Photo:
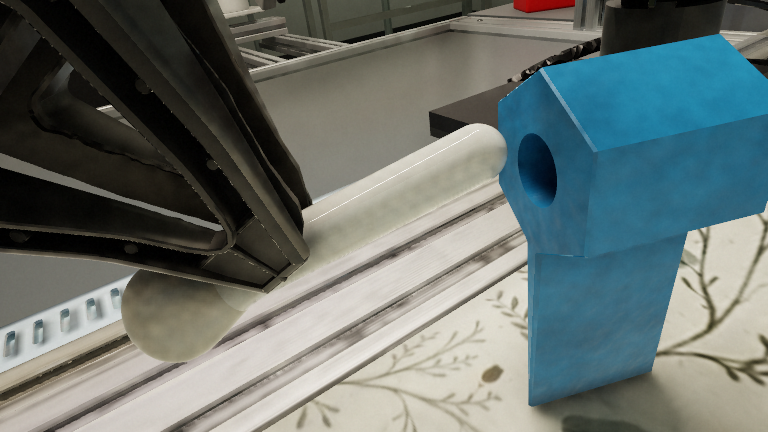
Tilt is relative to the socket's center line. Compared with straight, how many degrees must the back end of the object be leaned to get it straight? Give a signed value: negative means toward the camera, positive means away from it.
-16.8°

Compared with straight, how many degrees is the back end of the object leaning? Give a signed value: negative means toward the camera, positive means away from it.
+16.8°

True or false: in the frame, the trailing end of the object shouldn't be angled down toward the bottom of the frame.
True

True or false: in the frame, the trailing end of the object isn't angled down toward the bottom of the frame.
False

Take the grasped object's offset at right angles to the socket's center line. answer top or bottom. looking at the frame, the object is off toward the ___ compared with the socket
top

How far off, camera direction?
1 mm too close to the camera.

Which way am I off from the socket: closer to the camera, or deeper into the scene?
Closer to the camera.

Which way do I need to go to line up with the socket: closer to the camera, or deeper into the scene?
Deeper into the scene.
